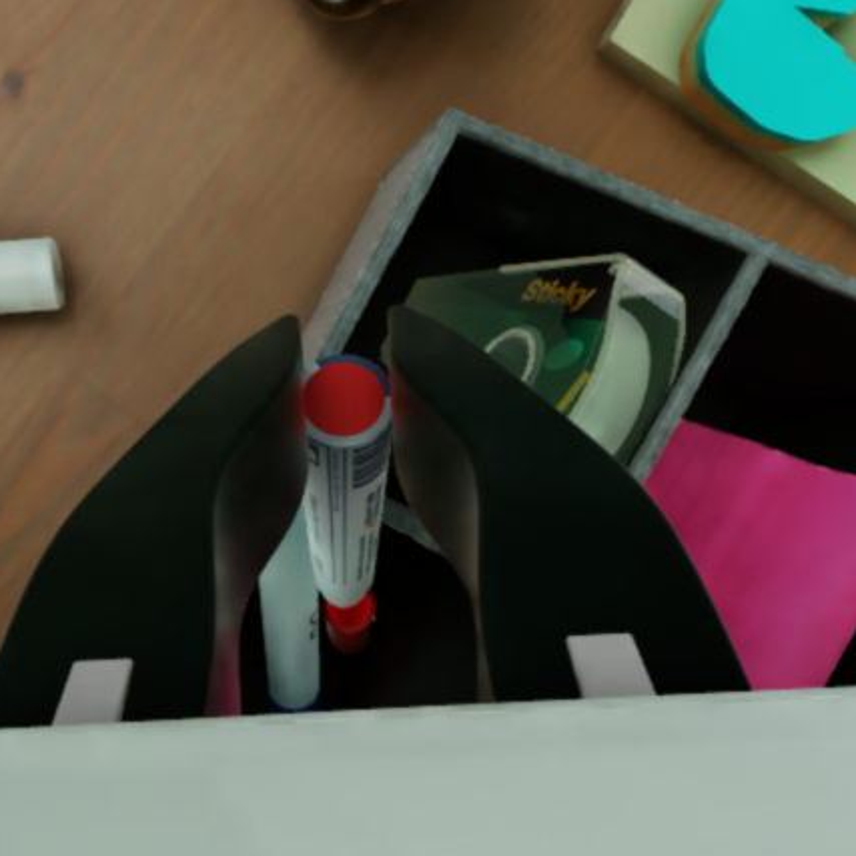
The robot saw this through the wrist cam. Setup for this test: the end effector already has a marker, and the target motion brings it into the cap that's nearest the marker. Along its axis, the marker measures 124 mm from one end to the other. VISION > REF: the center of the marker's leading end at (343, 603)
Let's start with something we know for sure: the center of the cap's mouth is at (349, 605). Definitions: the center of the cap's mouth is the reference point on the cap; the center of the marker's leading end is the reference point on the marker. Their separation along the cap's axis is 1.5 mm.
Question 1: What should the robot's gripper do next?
It's lined up and straight, so guide it straight in.
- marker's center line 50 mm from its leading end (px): (343, 546)
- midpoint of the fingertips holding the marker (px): (339, 362)
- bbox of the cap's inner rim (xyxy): [327, 584, 370, 627]
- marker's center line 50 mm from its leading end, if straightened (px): (342, 547)
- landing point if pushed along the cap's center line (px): (343, 604)
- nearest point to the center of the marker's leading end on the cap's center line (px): (349, 604)
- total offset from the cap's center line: 1.5 mm
